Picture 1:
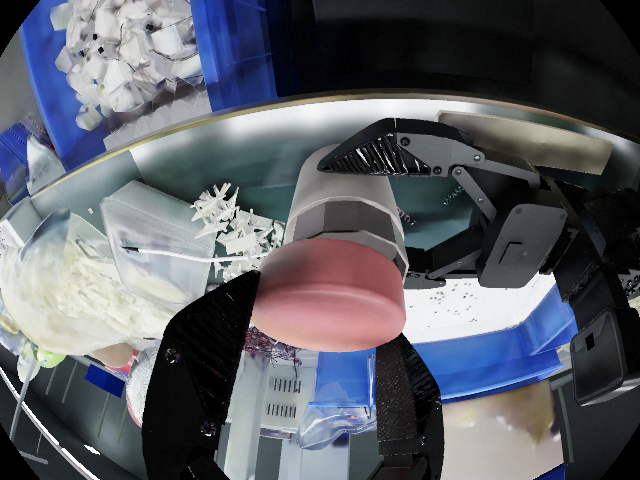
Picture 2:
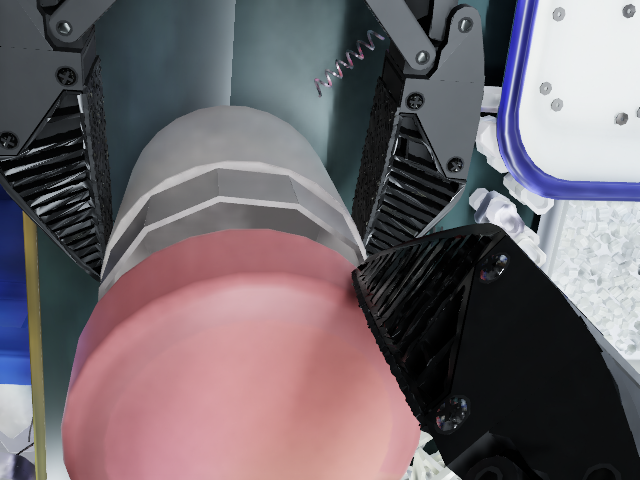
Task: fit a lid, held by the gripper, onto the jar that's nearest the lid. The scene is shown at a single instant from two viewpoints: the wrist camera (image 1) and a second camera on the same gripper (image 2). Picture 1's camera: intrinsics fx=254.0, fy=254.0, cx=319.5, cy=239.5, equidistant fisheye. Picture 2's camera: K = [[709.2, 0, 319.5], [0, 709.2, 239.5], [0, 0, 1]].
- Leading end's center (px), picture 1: (329, 285)
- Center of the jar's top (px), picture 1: (344, 277)
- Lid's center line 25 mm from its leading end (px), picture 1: (325, 327)
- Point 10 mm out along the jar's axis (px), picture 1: (344, 292)
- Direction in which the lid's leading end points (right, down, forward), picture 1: [0.09, -0.74, 0.67]
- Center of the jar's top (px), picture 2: (242, 332)
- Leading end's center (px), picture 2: (241, 372)
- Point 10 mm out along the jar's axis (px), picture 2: (244, 352)
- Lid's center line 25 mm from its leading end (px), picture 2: (252, 438)
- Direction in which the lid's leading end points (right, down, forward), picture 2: [-0.20, -0.41, 0.89]
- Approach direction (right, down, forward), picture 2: [-0.14, -0.38, 0.92]
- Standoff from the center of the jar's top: 5 mm
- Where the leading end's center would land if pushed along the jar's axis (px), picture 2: (240, 361)
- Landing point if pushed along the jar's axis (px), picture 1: (329, 278)

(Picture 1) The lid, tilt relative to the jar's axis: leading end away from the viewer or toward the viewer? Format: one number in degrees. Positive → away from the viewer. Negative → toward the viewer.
-4.0

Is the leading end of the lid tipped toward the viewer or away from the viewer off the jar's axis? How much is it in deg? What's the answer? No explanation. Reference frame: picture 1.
Toward, 4.0 deg

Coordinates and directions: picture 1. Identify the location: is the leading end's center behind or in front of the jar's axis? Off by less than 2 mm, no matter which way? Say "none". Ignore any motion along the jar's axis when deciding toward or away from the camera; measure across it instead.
none

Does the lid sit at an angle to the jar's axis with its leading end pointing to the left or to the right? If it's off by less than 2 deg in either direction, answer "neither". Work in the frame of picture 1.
neither

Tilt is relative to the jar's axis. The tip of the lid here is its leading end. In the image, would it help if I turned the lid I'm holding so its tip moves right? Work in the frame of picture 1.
No

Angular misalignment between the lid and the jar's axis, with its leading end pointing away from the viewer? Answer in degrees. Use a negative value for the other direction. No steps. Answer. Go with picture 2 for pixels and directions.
-2.4

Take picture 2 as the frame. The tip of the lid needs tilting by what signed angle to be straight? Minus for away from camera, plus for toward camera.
-2.4°
